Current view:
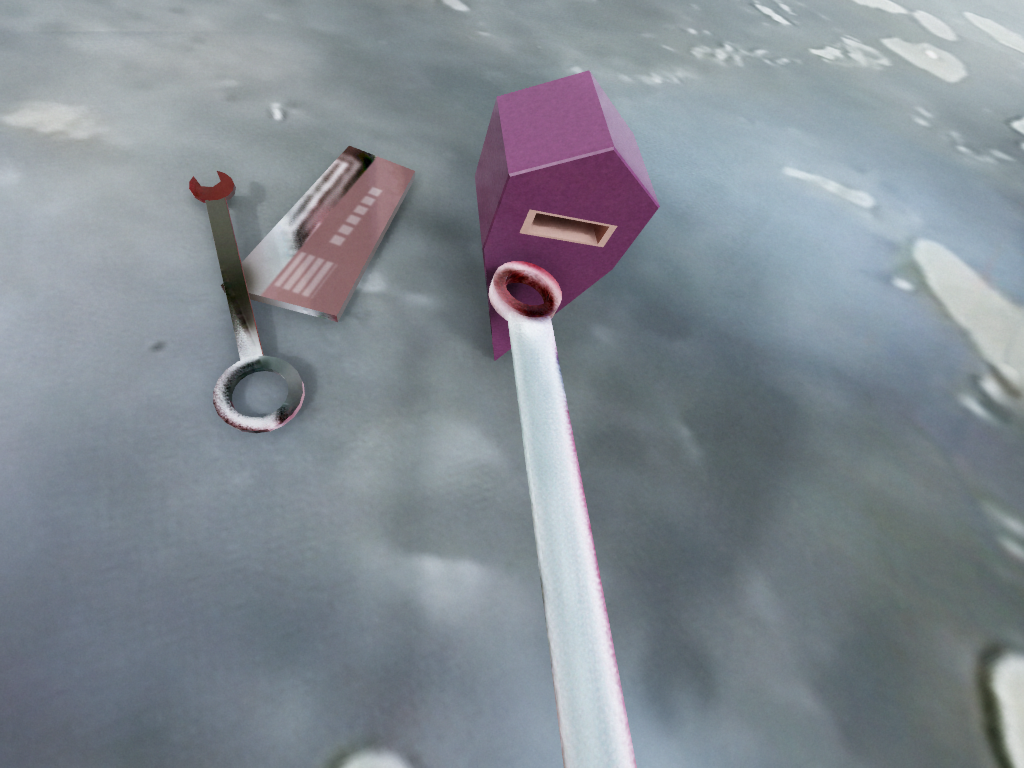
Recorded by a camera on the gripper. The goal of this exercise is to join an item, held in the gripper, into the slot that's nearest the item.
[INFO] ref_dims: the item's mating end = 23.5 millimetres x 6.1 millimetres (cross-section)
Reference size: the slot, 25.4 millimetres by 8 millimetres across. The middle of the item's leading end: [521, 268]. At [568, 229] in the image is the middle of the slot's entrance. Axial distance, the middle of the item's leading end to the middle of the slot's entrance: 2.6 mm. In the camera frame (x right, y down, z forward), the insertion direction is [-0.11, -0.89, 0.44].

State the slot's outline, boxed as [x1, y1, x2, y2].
[527, 212, 609, 244]
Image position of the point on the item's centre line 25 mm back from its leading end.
[530, 325]
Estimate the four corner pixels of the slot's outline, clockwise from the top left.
[536, 212], [609, 226], [597, 244], [527, 232]
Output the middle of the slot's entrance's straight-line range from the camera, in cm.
14.7 cm
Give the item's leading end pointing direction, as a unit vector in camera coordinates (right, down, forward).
[-0.11, -0.85, 0.51]
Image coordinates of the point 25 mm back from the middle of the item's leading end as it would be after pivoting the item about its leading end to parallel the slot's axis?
[530, 328]
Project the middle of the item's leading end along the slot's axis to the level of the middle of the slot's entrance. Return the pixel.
[520, 262]
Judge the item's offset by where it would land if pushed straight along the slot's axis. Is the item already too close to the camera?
No
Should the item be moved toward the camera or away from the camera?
toward the camera
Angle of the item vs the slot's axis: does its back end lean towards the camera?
yes
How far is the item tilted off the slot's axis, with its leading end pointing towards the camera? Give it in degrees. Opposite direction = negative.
-5
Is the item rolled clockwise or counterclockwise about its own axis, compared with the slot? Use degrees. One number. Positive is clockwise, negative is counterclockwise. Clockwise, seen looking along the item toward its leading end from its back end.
-1
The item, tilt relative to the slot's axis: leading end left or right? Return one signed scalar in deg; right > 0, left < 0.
-1
